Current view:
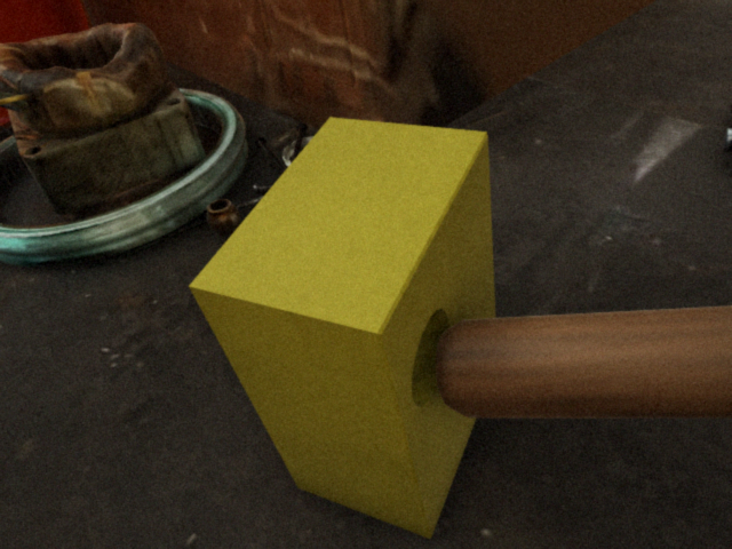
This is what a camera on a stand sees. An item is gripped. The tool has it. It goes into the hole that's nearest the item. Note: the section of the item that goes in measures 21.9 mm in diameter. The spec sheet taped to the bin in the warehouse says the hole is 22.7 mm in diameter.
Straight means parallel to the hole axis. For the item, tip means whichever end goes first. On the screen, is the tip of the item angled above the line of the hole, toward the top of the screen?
No

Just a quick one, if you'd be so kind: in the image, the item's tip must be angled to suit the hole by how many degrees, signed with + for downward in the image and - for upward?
-15°

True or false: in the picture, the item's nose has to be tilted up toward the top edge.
True

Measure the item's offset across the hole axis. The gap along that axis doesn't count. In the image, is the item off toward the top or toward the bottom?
Bottom

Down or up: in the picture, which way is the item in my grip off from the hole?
down

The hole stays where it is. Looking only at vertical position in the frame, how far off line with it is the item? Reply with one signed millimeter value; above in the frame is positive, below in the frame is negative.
-1.5 mm

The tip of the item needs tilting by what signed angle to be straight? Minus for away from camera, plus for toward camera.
+4°

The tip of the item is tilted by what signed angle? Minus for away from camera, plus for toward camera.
-4°

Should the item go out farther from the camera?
No
